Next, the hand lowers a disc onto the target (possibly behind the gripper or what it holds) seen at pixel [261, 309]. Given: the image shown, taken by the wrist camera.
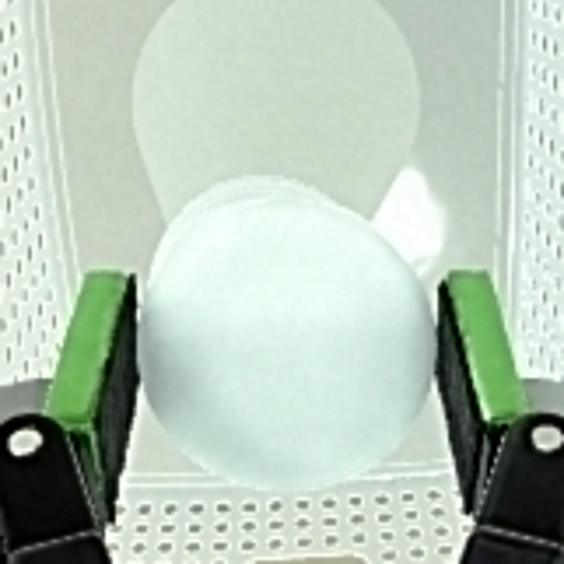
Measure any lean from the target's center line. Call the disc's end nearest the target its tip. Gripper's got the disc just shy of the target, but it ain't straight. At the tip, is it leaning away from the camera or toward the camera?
Away
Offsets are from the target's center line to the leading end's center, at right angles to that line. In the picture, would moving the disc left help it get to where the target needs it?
Yes
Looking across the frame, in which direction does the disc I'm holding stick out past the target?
To the right.
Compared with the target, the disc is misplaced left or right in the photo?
Right
